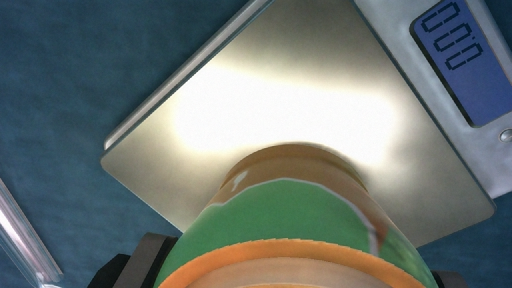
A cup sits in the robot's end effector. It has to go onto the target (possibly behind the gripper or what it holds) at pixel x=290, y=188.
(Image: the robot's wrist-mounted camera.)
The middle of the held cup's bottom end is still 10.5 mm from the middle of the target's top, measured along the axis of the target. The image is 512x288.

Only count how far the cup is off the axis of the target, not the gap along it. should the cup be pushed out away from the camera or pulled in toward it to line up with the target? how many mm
pulled in toward the camera, 1 mm
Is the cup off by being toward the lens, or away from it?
Away from the lens, 1 mm.
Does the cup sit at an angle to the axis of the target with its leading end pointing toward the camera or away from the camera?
Away
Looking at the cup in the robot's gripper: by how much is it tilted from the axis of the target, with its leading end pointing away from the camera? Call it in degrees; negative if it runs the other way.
+6.8
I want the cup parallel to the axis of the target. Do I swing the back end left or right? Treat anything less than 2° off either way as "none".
none
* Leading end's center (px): [291, 212]
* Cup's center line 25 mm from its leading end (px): [291, 274]
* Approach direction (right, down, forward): [0.11, -0.53, 0.84]
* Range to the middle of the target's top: 11.5 cm
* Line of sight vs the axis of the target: 39.2°
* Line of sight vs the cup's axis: 36.5°
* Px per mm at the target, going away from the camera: 2.3
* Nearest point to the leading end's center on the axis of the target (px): [289, 209]
